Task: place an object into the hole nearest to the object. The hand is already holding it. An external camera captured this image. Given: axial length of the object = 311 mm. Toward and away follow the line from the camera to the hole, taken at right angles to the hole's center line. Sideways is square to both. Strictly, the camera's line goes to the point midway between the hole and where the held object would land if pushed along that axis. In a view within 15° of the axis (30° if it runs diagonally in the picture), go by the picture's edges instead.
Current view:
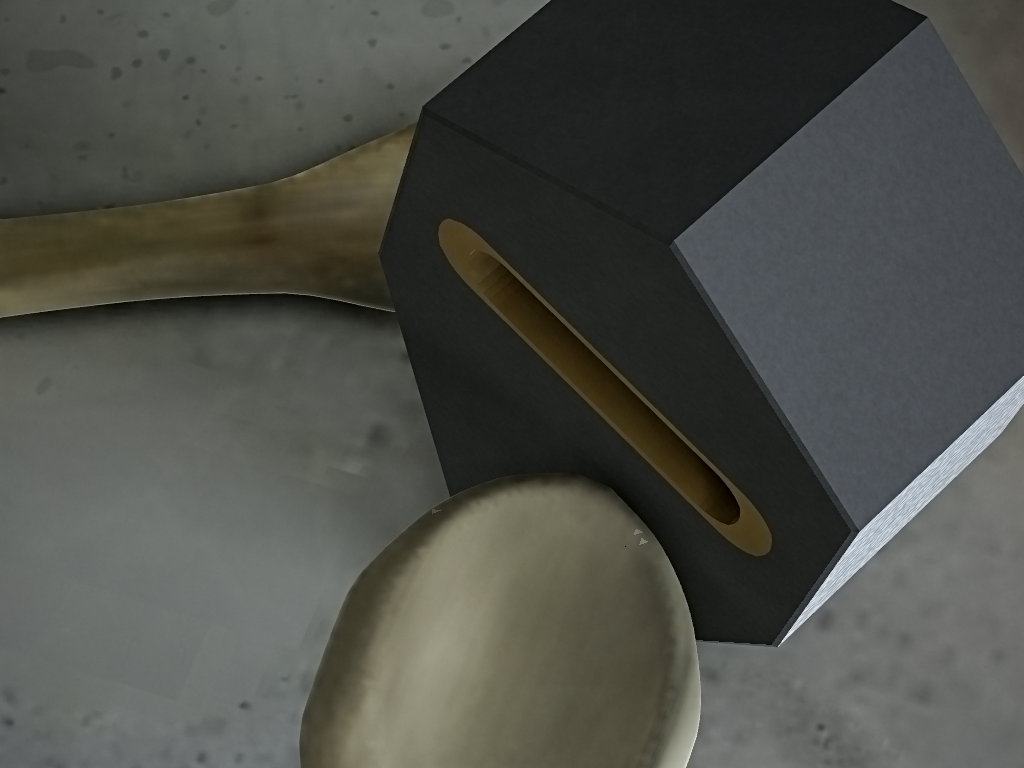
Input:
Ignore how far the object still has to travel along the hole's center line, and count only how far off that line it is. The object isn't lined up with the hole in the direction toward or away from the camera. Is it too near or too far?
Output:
Too far
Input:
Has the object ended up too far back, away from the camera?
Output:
Yes
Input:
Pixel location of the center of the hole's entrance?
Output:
[602, 387]
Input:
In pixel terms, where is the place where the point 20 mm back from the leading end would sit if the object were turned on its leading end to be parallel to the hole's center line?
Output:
[496, 568]
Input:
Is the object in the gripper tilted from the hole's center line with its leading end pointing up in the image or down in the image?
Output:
Up
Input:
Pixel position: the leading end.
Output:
[589, 484]
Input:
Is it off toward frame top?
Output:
No
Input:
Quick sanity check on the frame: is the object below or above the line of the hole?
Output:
Below
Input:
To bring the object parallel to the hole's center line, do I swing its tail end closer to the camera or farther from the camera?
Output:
Farther
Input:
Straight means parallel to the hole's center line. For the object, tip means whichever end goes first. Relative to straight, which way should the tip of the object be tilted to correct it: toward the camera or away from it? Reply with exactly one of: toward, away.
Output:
toward
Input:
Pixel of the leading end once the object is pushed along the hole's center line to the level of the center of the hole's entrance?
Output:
[603, 471]
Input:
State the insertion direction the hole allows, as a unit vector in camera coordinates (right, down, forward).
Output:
[0.69, -0.61, 0.38]
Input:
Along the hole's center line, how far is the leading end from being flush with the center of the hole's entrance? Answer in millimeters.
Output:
3.1 mm
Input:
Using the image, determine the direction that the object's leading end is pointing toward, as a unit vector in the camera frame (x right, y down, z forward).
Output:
[0.31, -0.78, 0.54]
